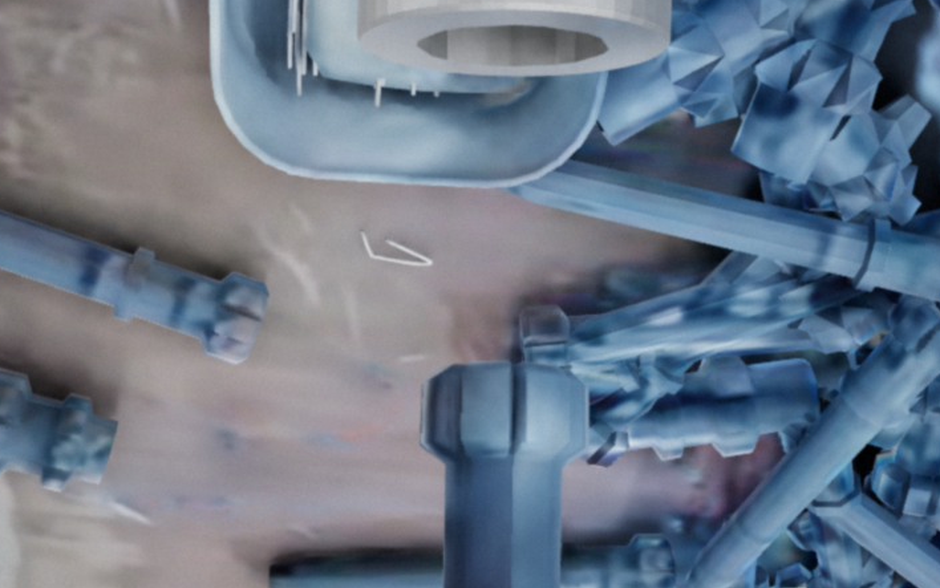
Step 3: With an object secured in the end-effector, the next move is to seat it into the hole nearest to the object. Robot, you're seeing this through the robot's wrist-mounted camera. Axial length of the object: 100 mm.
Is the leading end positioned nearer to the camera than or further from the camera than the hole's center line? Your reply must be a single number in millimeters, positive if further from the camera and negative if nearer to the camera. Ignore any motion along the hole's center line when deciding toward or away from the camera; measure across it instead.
-0.3
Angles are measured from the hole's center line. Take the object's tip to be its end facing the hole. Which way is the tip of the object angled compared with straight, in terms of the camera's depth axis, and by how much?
Away from the camera, 15.2°
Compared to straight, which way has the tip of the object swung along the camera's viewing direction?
Away from the camera
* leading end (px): [505, 373]
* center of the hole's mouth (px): [512, 47]
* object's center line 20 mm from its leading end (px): [501, 563]
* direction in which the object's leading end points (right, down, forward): [0.03, -0.97, 0.25]
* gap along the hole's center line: 35.2 mm
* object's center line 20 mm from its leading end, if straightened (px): [502, 557]
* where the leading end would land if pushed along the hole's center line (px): [512, 47]
